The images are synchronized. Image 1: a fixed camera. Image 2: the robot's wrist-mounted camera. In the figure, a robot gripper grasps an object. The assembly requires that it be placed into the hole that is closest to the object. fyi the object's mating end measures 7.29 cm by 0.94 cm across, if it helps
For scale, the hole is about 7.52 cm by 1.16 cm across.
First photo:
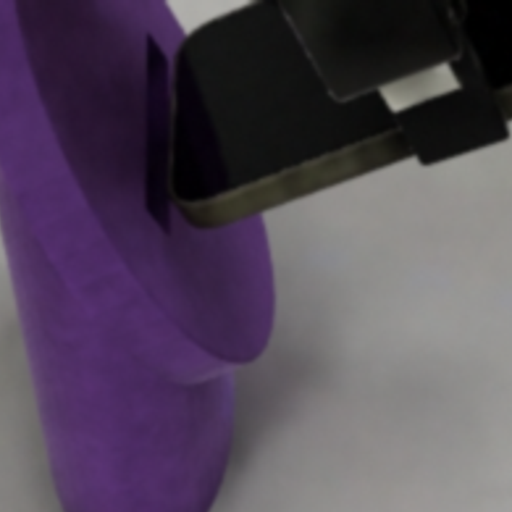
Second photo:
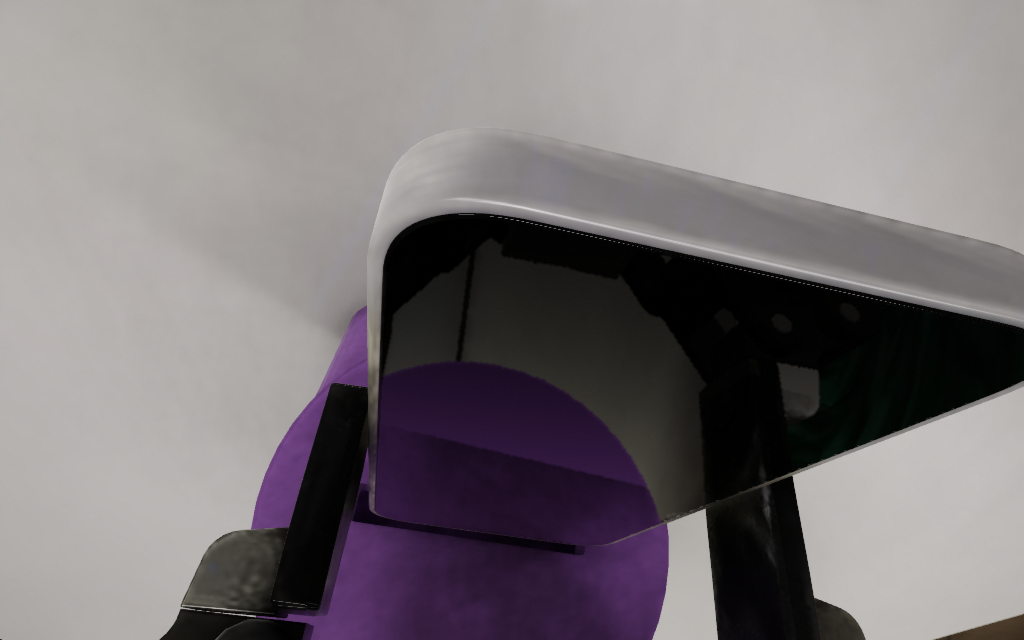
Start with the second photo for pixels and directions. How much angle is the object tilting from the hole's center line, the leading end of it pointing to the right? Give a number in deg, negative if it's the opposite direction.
-3
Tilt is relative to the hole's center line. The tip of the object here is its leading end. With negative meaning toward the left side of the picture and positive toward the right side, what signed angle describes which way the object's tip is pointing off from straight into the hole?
-3°
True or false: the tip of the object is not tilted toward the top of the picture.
True
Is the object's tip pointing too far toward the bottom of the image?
Yes
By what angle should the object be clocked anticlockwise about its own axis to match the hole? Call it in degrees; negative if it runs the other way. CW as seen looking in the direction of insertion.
-1
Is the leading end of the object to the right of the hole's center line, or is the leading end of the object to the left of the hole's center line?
right
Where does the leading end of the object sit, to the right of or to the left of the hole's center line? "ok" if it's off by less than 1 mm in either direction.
right
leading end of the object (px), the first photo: [176, 133]
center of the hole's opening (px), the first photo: [157, 129]
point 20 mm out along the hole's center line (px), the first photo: [223, 97]
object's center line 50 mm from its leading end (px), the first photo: [352, 64]
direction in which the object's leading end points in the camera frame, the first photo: [-0.89, 0.29, 0.35]
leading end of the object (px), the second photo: [489, 518]
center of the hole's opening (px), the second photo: [471, 519]
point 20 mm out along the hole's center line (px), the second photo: [477, 509]
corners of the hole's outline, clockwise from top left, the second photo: [357, 482], [586, 518], [584, 556], [348, 520]
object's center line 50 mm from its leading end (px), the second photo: [528, 480]
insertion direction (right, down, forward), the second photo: [-0.16, 0.45, 0.88]
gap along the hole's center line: 5.6 mm
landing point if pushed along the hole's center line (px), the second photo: [487, 520]
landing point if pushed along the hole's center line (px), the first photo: [158, 142]
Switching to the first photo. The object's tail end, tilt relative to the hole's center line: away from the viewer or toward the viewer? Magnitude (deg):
toward, 1 degree
